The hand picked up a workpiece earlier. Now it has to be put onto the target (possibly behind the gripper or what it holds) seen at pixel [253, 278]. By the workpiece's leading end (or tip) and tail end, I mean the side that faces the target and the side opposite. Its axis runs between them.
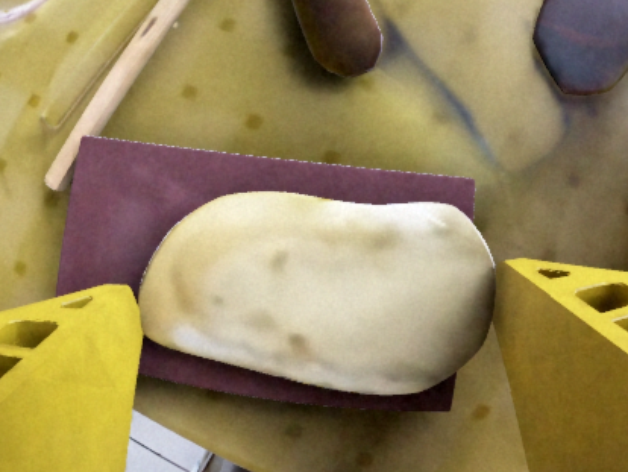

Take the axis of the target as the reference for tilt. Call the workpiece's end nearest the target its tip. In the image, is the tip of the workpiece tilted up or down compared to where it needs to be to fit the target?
up
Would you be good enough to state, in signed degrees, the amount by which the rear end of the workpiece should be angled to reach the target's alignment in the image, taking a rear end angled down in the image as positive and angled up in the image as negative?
-8°
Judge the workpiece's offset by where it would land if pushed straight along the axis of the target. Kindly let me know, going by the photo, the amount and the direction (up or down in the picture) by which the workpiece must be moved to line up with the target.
Up, 3.3 mm
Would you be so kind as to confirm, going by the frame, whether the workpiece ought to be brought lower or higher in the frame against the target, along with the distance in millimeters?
Higher, 3.3 mm
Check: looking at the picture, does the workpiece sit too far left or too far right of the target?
Too far right
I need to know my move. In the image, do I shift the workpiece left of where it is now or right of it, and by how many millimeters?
Left of it, 14.4 mm
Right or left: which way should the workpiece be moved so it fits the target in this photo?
left
